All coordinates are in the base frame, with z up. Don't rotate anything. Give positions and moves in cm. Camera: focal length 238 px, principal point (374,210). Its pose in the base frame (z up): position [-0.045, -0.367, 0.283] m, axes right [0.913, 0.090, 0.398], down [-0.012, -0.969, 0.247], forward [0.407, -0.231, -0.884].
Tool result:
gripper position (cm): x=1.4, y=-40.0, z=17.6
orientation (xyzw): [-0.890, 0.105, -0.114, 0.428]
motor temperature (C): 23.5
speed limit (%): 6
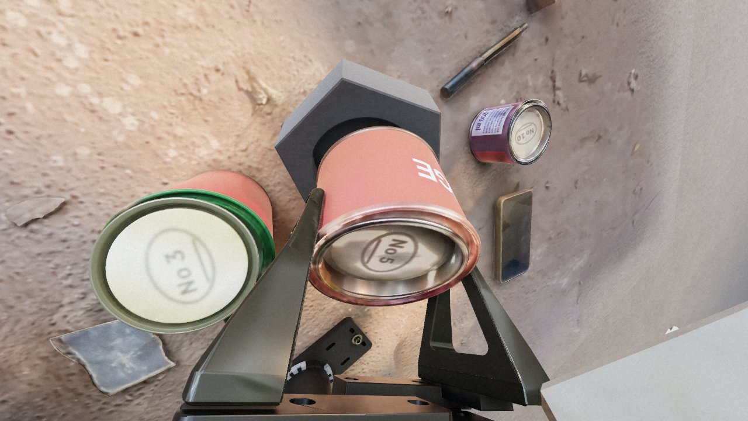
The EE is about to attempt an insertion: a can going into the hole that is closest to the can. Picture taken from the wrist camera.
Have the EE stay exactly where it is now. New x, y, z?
x=1.4, y=-40.0, z=17.6
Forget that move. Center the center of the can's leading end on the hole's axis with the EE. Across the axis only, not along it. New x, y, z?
x=1.1, y=-41.2, z=16.8
